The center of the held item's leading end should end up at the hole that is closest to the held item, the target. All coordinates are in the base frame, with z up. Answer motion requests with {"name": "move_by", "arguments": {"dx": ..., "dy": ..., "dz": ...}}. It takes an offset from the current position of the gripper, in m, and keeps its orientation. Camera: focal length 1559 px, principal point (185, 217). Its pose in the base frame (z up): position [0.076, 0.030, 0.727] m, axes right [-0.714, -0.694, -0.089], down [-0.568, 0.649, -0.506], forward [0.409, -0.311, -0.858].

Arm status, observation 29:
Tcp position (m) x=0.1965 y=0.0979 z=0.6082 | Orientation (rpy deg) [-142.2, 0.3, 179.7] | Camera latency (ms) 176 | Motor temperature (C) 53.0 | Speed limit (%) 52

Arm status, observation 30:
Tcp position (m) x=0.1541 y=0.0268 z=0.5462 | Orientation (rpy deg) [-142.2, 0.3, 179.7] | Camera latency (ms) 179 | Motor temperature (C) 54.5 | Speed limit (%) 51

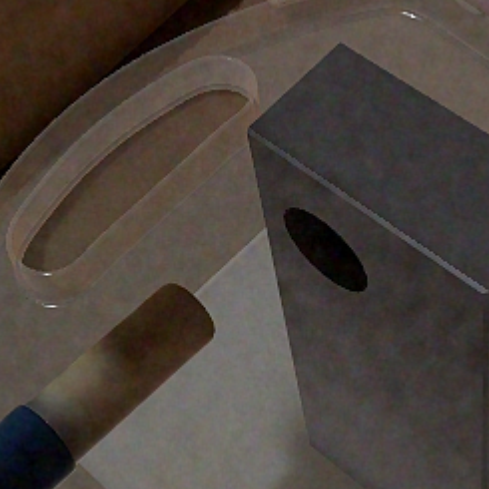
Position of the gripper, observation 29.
x=0.1965 y=0.0979 z=0.6082
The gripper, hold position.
{"name": "move_by", "arguments": {"dx": 0.0000, "dy": 0.0000, "dz": 0.0000}}
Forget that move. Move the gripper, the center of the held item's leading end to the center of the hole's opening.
{"name": "move_by", "arguments": {"dx": -0.0073, "dy": -0.0183, "dz": 0.0000}}
